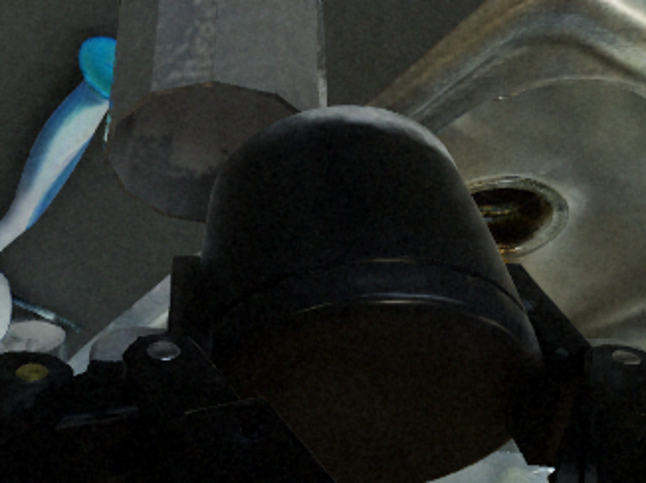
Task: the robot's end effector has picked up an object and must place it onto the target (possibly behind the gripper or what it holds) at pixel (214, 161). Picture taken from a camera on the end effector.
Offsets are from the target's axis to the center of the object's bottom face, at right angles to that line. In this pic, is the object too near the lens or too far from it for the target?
Too near
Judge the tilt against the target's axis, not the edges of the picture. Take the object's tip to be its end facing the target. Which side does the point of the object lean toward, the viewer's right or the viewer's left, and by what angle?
The viewer's left, 2.7°
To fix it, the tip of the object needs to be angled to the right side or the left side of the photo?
It needs to be angled to the right side.
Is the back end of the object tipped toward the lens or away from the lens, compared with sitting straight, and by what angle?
Toward the lens, 11.9°
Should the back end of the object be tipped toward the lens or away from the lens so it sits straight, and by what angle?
Away from the lens, 11.9°
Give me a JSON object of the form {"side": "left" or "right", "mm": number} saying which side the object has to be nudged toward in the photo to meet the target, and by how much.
{"side": "left", "mm": 25}
